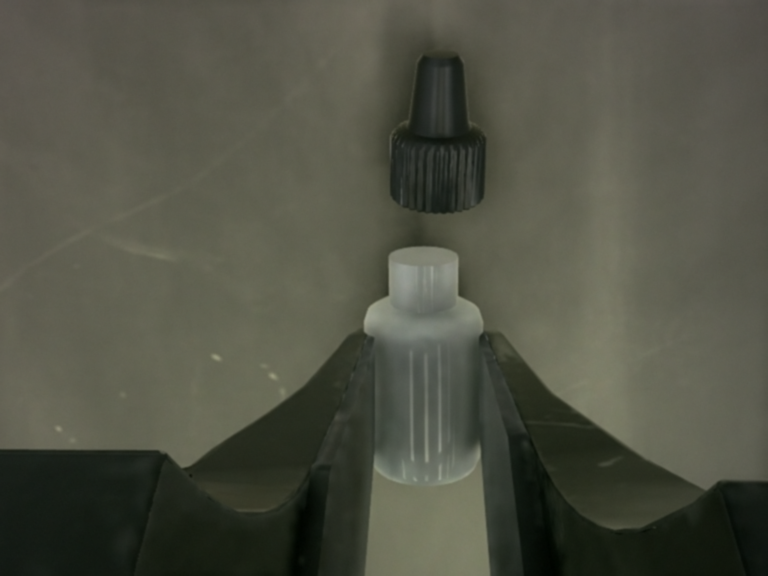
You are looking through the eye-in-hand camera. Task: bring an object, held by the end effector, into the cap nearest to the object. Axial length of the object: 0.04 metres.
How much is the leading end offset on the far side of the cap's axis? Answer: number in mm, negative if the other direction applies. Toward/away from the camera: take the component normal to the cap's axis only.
-3
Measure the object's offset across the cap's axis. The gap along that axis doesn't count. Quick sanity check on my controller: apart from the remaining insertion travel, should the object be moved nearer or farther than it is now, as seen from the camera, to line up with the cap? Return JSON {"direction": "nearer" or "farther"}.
{"direction": "farther"}
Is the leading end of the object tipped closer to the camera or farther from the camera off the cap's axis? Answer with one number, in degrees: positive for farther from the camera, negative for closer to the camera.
11.8
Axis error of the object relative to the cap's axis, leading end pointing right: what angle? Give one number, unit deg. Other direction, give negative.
-1.4
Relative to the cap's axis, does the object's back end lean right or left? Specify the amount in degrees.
Right, 1.4 deg
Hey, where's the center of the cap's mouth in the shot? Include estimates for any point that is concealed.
(436, 195)
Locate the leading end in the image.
(423, 256)
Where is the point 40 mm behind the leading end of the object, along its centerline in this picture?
(423, 461)
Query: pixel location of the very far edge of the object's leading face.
(424, 246)
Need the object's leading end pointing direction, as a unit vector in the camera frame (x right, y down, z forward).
[-0.01, -0.95, -0.32]
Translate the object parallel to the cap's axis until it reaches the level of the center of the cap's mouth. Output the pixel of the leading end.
(424, 203)
